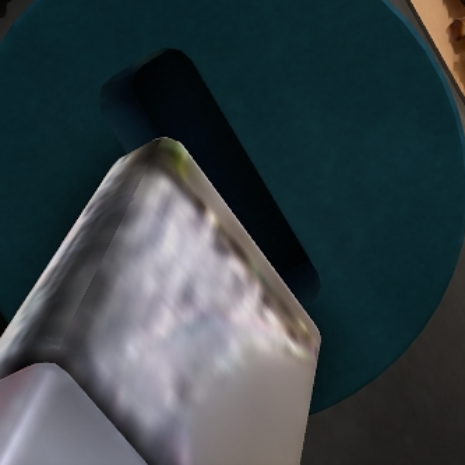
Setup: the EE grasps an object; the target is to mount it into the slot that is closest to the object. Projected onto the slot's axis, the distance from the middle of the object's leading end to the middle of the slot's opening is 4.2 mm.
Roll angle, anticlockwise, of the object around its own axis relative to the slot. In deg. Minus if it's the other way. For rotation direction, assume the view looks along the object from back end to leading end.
1

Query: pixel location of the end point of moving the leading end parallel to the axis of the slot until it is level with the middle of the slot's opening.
(227, 241)

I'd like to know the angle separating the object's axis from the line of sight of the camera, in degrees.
34

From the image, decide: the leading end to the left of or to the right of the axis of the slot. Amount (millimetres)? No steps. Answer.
2 mm right

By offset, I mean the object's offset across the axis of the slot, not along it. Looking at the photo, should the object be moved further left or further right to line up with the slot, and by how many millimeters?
Further left, 2 mm

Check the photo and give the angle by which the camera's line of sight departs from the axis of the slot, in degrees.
12

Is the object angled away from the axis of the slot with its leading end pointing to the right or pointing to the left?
right

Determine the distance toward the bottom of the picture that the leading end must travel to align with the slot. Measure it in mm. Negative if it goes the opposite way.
-7

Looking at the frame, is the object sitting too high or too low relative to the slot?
Too low

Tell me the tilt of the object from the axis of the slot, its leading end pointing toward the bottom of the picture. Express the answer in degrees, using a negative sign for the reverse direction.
-18

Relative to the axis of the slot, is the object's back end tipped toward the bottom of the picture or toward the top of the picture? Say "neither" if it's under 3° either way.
down

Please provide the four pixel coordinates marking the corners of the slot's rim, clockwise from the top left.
(88, 90), (177, 36), (330, 293), (241, 341)

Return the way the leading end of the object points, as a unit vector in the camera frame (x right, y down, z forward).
[0.17, -0.48, 0.86]

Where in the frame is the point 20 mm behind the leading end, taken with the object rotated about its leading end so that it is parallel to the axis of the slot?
(209, 291)

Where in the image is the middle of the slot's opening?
(210, 193)
